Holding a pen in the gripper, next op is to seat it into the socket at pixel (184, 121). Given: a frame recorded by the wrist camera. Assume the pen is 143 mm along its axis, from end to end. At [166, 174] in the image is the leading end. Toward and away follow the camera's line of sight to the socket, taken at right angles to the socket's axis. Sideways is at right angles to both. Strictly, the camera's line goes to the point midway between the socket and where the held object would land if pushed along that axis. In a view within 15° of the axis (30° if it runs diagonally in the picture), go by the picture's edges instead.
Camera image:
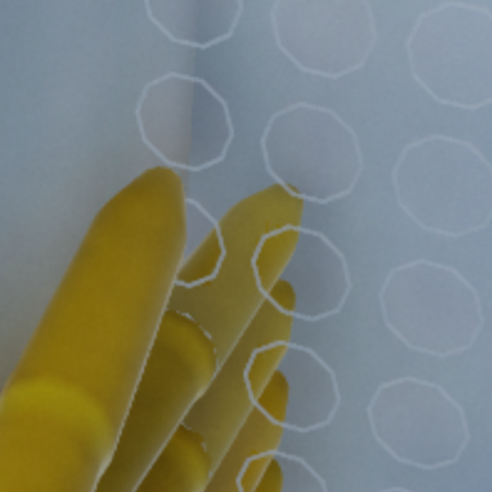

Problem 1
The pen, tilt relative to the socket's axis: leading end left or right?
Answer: Left
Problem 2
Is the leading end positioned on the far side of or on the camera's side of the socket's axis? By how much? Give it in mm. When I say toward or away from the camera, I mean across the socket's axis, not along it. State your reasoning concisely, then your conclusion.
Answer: Leading end at [166, 174], socket at [184, 121]
Gap along the axis ≈ 2.7 mm
Pushed straight in, it lands at [174, 165]
Its miss has a component of 39.7 px away from the camera
Scale that way ≈ 6.92 px/mm
Offset = 39.7 / 6.92 = 5.7 mm
Answer: Far side, 5.7 mm
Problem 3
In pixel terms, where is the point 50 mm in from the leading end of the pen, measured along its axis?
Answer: [58, 431]
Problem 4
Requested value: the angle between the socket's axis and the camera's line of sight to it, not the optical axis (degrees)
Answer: 32°
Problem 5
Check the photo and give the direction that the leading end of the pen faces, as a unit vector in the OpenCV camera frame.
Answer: [0.22, -0.45, 0.87]
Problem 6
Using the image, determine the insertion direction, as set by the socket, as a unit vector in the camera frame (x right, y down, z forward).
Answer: [0.38, -0.35, 0.86]
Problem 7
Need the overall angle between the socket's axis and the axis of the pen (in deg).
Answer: 10°
